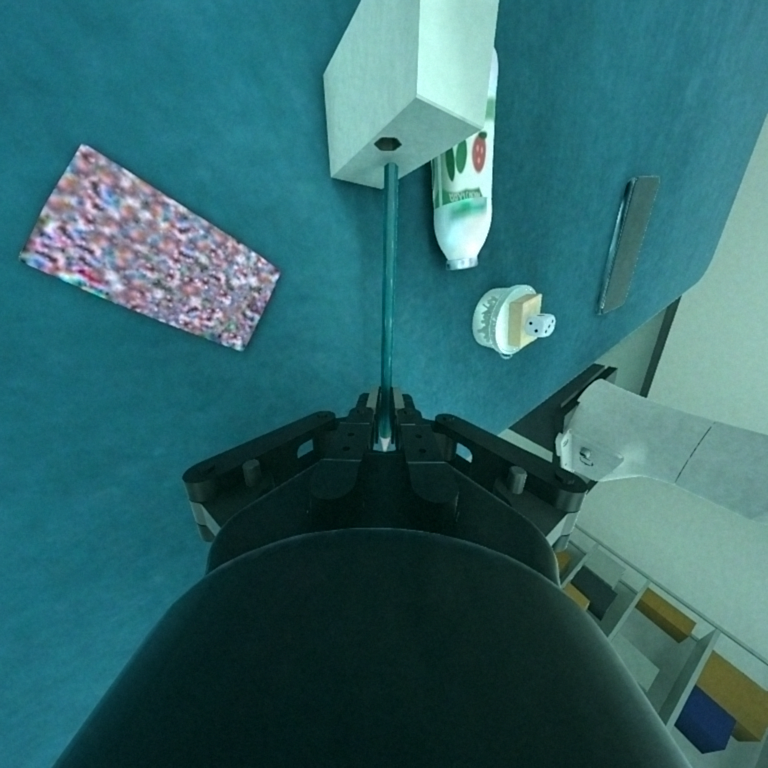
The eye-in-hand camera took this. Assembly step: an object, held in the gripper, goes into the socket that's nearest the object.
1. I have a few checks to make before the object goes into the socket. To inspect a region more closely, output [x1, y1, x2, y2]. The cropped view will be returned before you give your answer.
[350, 120, 470, 240]
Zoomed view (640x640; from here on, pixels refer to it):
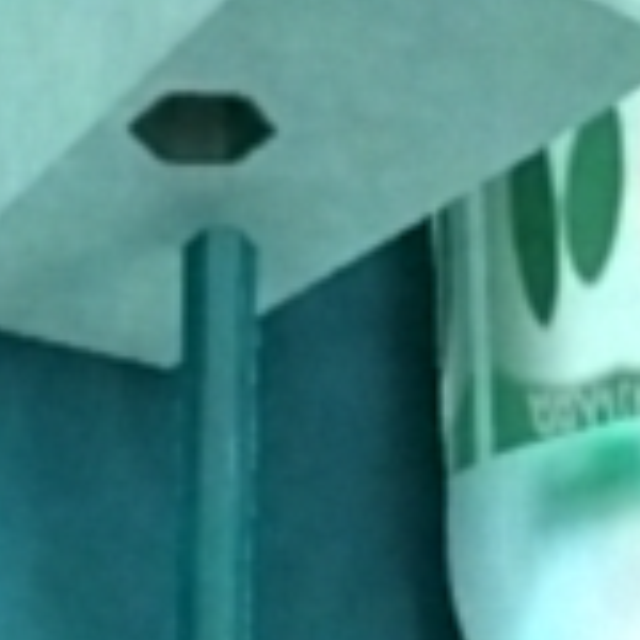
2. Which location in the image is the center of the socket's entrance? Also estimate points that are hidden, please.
x=202, y=130
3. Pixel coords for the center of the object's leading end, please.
x=220, y=243
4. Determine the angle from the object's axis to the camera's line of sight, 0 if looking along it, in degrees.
66 degrees
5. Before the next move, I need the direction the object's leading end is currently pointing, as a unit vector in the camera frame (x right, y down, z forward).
[0.02, -0.95, -0.31]
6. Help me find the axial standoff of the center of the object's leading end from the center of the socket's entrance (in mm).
3.4 mm
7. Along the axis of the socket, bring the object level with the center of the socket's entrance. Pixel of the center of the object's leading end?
x=221, y=197
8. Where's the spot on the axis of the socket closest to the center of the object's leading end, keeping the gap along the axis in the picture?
x=202, y=181
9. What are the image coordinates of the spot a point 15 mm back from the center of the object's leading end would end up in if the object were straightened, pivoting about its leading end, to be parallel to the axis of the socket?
x=219, y=435
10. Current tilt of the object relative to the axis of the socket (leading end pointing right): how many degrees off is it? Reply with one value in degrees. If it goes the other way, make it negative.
1
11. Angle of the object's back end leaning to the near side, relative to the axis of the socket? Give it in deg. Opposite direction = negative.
5
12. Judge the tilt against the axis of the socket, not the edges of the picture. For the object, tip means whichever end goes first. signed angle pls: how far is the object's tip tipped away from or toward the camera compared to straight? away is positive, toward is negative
+5°
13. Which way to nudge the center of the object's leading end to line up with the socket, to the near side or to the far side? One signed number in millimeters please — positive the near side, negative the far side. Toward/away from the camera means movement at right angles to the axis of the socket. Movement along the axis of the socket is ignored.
11.6
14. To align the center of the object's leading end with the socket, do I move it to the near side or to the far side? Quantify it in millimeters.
Near side, 11.6 mm
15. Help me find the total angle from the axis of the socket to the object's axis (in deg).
5 degrees
